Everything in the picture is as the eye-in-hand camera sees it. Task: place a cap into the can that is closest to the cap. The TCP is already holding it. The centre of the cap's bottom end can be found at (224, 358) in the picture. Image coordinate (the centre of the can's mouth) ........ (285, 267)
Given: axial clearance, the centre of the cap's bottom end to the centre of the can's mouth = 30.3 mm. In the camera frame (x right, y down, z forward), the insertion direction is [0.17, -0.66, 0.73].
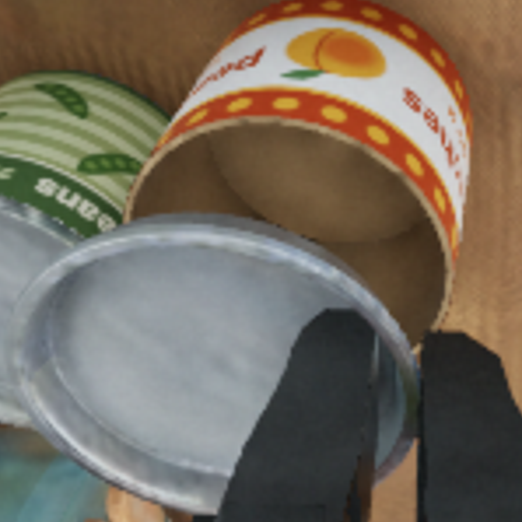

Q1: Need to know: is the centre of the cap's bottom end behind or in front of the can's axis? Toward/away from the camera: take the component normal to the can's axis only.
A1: In front

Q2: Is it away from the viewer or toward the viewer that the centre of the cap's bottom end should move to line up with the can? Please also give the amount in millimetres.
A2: 2.3 mm away

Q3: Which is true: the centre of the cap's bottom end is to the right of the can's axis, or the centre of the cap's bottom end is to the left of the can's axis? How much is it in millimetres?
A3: 4.4 mm left

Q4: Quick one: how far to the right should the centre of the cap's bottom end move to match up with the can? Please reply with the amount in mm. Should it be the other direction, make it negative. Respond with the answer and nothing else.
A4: 4.4

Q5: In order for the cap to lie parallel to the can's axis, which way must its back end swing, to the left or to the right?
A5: Left

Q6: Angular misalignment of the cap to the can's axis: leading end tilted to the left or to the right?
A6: Left

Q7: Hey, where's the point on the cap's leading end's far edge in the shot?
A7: (187, 461)

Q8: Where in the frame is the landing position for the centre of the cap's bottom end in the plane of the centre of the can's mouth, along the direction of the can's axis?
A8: (267, 250)
